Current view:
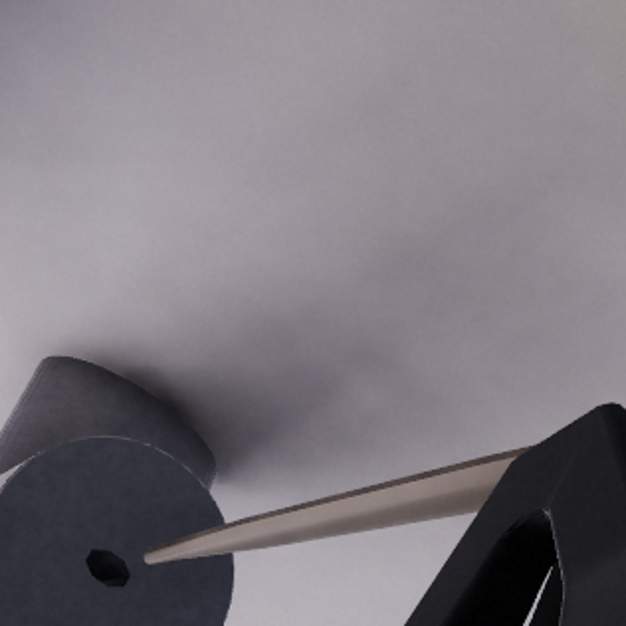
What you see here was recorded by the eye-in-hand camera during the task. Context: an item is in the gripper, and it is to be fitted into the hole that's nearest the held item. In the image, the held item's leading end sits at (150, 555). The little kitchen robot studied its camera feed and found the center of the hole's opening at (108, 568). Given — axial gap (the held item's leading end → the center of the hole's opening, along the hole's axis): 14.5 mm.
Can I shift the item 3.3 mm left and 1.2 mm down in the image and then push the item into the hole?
Not yet. Swing the item's tail end 9° left, pivoting on its leading end. Then make that move, and push it straight in.
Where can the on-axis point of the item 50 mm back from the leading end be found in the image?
(307, 522)
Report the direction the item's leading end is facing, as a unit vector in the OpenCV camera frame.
[-0.41, 0.18, 0.89]
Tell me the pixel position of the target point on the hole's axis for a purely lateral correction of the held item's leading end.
(130, 562)
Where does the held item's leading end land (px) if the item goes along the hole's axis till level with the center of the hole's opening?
(127, 561)
